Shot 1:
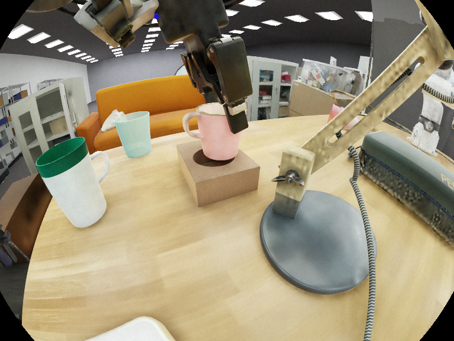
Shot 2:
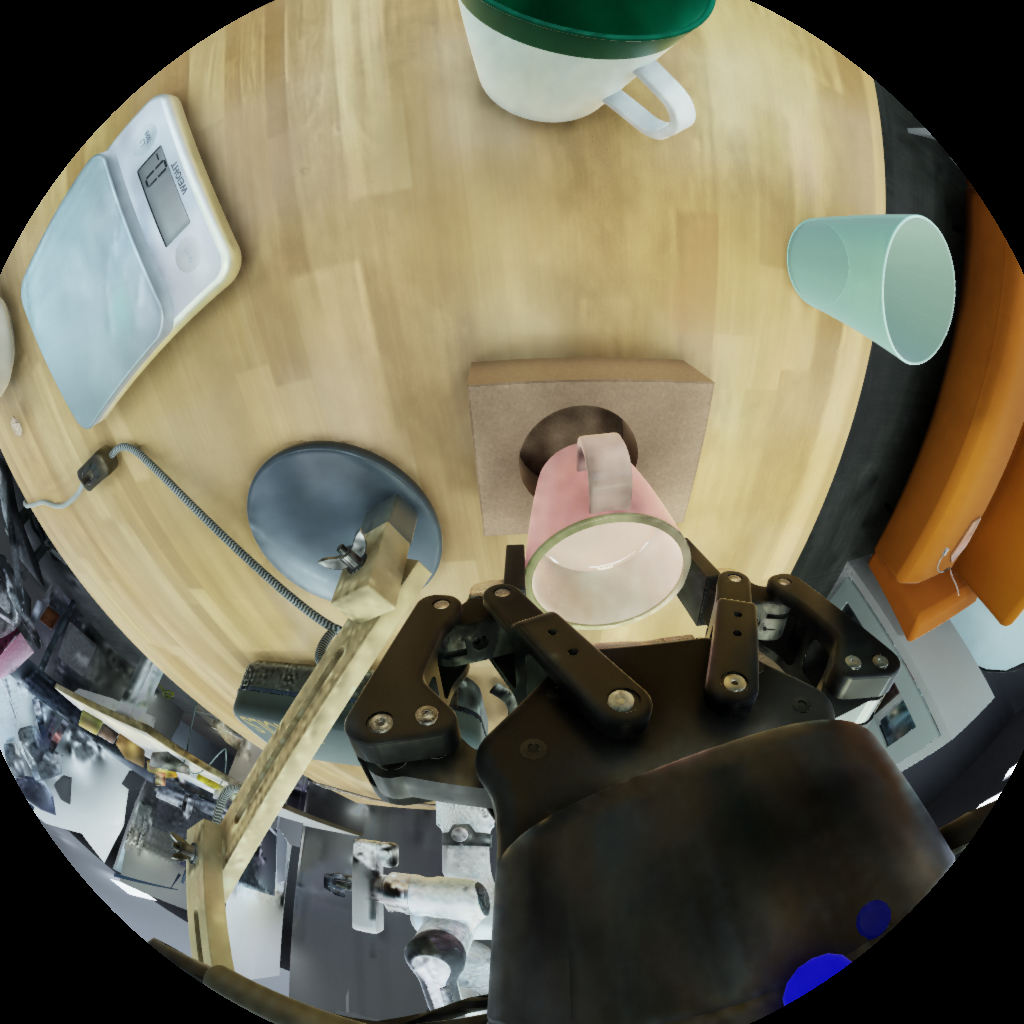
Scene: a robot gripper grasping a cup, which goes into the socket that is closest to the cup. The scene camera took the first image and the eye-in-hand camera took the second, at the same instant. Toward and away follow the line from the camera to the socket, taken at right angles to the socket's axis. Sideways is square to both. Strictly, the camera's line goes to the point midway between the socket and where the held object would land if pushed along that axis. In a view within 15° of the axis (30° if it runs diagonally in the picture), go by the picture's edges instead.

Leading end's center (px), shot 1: (220, 152)
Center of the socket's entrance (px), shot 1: (213, 155)
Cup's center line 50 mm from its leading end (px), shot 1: (221, 119)
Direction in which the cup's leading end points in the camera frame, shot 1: [-0.04, 0.83, 0.56]
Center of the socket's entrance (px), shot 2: (579, 462)
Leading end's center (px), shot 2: (585, 483)
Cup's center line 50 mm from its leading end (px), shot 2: (602, 552)
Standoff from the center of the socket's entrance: 2 mm
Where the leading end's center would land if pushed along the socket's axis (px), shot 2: (585, 481)
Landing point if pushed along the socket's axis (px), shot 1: (220, 153)
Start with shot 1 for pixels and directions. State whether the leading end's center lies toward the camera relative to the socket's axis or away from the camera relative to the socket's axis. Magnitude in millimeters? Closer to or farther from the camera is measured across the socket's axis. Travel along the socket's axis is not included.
Away, 7 mm
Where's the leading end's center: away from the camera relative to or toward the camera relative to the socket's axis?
Away
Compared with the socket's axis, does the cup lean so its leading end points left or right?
Left
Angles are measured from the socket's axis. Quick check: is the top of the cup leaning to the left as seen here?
No.
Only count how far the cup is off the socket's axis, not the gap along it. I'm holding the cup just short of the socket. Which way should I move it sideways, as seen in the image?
Left.
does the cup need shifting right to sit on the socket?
no
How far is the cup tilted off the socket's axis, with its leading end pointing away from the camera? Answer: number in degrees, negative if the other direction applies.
2
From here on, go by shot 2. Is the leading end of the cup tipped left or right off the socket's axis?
Right
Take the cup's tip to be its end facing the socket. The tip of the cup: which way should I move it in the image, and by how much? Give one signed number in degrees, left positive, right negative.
3°
